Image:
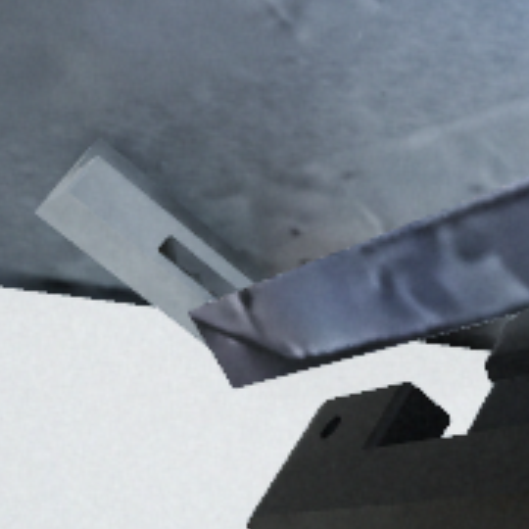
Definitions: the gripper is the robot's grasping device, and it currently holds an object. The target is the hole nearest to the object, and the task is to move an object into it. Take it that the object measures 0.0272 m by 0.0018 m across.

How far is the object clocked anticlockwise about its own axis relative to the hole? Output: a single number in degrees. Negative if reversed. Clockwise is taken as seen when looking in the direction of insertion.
-21
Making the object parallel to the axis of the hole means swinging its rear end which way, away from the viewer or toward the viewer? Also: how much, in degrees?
1 degree toward
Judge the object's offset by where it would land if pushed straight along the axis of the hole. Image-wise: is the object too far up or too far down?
Too far down
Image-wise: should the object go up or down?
Up
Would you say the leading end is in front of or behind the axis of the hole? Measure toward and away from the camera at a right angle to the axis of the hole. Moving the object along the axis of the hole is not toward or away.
in front
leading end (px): (212, 349)
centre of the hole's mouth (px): (205, 275)
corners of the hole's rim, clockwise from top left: (169, 233), (251, 300), (239, 316), (156, 249)
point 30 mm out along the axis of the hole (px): (248, 256)
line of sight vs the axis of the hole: 25 degrees
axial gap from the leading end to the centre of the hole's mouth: 1.7 mm
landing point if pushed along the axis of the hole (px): (209, 350)
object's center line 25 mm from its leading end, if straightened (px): (249, 337)
